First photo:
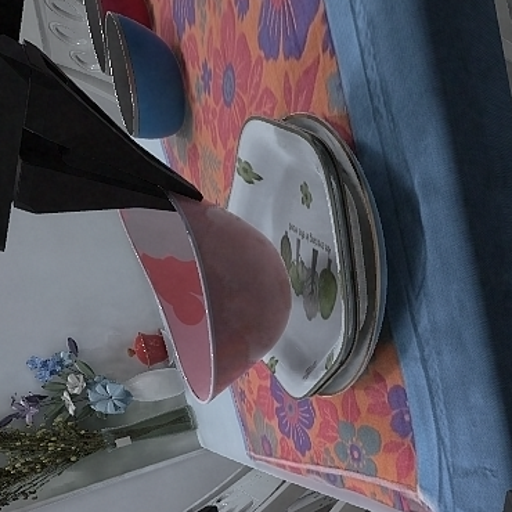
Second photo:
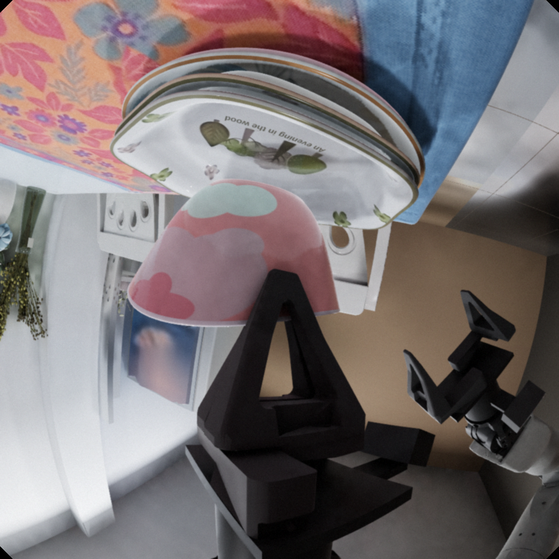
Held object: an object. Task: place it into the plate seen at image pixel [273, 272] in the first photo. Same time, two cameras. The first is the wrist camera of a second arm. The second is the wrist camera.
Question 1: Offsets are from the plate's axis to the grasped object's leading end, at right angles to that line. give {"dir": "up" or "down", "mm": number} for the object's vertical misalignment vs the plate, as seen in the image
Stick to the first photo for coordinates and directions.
{"dir": "down", "mm": 11}
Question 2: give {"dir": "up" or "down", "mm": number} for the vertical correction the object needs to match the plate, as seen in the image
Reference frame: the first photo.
{"dir": "up", "mm": 11}
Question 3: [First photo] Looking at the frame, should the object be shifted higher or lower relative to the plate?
Higher
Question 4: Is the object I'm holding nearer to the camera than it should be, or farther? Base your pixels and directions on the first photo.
It's farther than it should be.
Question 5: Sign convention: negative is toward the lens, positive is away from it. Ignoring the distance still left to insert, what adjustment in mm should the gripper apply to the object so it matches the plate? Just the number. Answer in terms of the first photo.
-2
